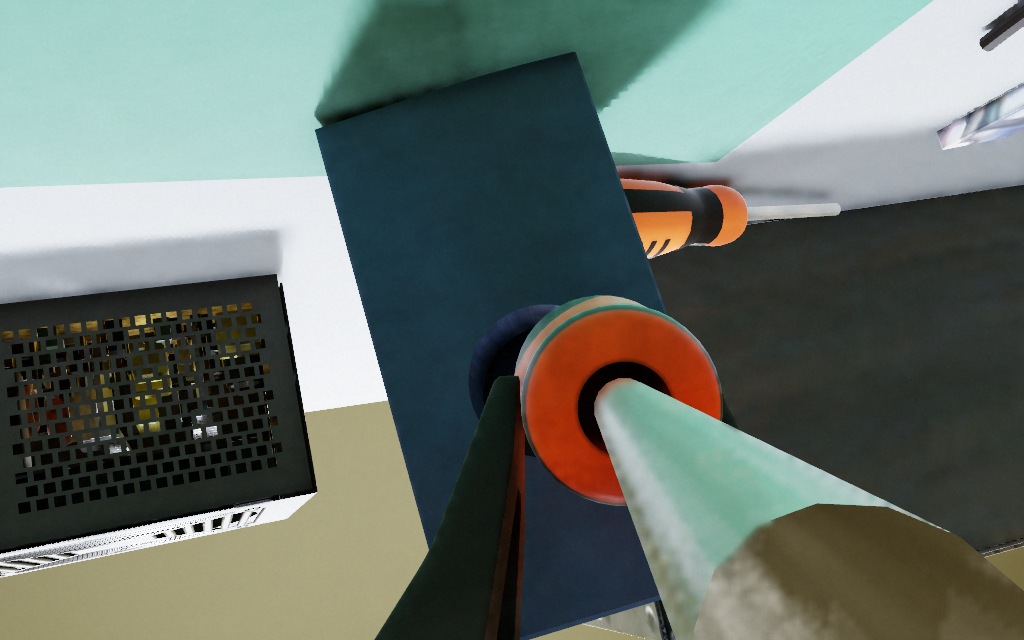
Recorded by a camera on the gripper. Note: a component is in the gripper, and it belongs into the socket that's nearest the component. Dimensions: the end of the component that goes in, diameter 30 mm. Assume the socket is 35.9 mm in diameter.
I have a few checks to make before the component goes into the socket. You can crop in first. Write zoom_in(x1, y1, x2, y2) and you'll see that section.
zoom_in(380, 100, 870, 590)
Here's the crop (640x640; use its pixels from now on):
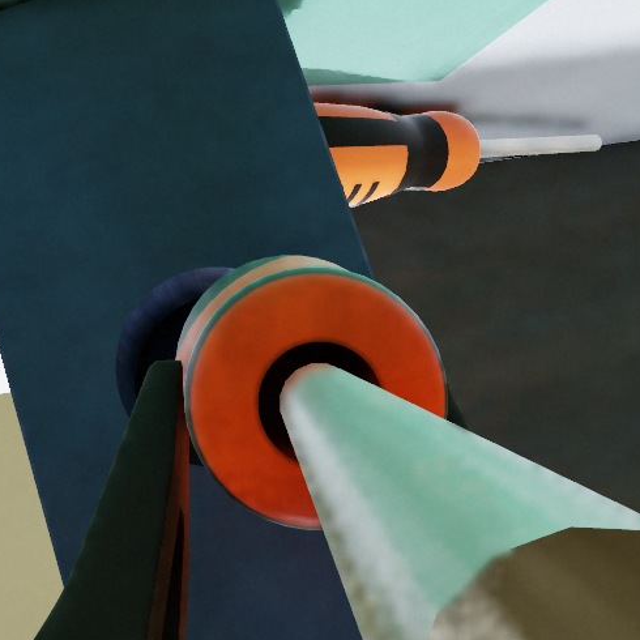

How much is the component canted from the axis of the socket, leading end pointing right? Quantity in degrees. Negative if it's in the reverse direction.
-1

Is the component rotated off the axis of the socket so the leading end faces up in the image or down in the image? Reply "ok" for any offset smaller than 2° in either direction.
up

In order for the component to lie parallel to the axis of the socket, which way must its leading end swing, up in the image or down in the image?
down

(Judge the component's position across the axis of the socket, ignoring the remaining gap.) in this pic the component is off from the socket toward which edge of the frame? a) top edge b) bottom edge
a

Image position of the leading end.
(279, 357)

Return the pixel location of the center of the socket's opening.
(215, 365)

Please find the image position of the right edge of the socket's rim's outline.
(316, 364)

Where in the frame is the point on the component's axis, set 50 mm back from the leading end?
(288, 368)

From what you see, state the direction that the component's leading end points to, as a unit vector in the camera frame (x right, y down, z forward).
[0.07, 0.03, 1.00]

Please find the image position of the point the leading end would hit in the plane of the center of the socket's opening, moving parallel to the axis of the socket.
(279, 359)

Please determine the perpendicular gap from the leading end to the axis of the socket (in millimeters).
11.4 mm
